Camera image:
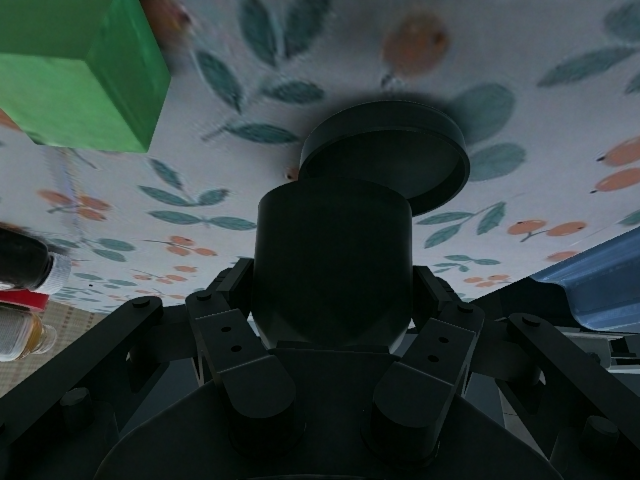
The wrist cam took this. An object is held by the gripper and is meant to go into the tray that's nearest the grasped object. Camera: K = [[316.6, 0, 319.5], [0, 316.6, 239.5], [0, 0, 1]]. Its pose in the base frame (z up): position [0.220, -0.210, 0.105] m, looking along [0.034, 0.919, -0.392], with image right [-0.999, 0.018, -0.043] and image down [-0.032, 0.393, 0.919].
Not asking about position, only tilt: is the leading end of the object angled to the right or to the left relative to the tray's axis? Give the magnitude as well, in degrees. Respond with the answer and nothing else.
0°
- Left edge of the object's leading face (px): (260, 218)

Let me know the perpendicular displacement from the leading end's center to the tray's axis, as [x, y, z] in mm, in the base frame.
[-23.0, -6.9, 0.0]

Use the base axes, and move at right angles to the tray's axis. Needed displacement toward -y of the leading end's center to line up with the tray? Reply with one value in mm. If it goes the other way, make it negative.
6.9
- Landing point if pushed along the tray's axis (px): (334, 191)

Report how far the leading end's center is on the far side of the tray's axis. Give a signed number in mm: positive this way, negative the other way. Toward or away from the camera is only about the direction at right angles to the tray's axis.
4.8

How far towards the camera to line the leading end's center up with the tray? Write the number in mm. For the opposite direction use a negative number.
4.8

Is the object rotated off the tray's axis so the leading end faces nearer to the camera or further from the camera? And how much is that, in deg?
2° nearer

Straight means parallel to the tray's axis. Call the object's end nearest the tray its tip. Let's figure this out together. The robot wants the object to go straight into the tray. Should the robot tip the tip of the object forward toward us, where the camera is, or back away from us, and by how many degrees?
Back away from us, 2 degrees.
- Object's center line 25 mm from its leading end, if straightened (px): (332, 264)
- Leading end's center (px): (333, 218)
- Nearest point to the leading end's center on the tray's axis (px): (381, 213)

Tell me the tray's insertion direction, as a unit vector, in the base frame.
[0.00, 0.00, -1.00]

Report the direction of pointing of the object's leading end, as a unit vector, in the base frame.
[0.00, -0.03, -1.00]

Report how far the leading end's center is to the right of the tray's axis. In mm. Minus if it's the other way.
-23.5

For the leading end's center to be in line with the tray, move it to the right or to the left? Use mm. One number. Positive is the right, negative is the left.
23.5
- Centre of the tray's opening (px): (380, 185)
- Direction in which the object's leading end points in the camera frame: [0.05, -0.93, 0.36]
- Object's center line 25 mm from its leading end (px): (332, 264)
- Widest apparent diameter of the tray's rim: 164 px
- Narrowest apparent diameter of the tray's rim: 90 px
